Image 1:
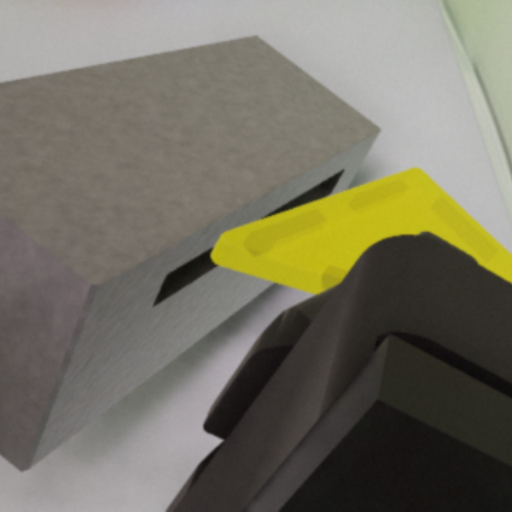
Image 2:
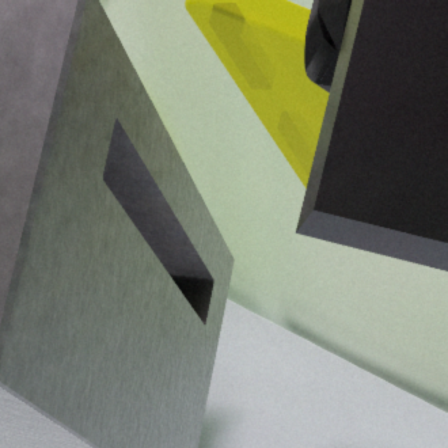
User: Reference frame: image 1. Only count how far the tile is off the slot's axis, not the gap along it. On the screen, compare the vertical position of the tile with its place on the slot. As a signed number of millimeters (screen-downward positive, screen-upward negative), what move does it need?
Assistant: +13.3 mm
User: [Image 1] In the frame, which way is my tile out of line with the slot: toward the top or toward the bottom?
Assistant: top
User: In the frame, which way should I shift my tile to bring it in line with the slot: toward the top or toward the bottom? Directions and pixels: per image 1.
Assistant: bottom
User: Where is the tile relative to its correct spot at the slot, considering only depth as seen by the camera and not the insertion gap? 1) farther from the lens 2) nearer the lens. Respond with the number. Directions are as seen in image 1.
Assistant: 2
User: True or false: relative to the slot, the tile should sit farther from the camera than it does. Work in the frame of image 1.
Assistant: True
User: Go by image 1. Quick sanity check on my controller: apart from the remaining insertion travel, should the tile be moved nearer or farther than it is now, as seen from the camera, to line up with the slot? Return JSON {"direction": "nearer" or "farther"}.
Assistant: {"direction": "farther"}
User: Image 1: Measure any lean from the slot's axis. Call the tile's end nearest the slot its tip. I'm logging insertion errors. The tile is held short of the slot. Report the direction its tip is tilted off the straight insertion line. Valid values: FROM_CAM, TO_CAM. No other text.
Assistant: FROM_CAM
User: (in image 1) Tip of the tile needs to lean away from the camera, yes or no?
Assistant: No
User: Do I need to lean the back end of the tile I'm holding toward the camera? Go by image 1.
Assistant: No.
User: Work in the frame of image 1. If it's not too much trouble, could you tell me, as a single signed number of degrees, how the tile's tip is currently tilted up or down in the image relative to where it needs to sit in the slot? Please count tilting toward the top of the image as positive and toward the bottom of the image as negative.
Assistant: +7°
